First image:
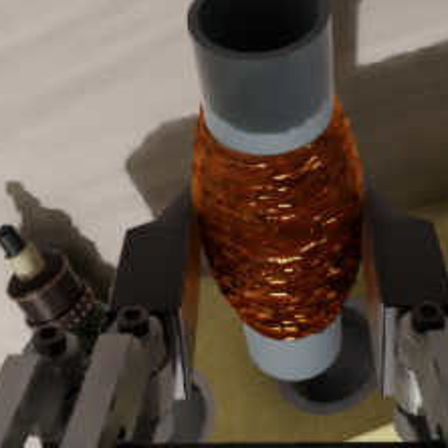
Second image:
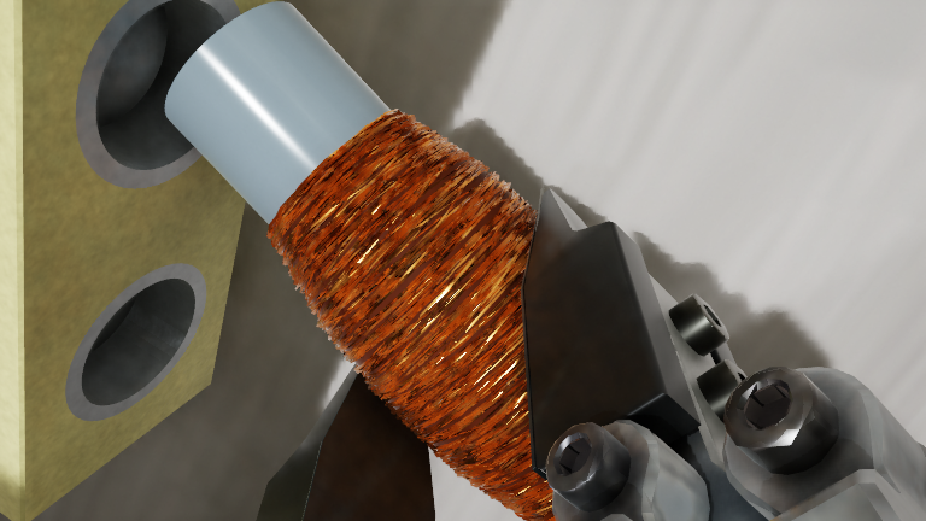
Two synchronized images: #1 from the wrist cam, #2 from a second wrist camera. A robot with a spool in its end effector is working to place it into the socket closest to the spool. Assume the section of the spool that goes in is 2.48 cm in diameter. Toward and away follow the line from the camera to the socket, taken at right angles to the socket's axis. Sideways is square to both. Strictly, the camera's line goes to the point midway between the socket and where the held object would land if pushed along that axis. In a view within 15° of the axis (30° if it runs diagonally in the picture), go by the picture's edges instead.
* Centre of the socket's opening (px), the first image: (329,352)
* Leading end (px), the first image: (294,337)
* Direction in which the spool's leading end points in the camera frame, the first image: [0.09, 0.67, 0.74]
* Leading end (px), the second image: (234,65)
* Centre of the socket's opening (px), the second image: (171,88)
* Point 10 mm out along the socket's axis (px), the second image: (225,116)
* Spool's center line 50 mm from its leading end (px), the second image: (464,310)
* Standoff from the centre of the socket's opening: 7.2 mm
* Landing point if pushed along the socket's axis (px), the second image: (196,45)
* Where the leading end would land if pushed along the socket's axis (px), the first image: (305,348)
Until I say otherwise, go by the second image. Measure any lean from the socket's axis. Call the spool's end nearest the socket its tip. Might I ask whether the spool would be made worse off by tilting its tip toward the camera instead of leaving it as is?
Yes
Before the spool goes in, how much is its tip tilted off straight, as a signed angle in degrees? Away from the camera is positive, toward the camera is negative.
-12°
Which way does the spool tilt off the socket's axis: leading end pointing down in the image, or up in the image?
Up
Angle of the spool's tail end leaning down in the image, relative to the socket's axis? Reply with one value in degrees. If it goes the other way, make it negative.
19
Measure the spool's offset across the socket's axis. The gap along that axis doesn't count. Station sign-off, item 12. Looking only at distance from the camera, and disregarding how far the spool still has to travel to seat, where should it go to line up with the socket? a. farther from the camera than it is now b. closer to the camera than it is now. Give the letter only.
b
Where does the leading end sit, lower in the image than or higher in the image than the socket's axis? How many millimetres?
Higher, 7.3 mm
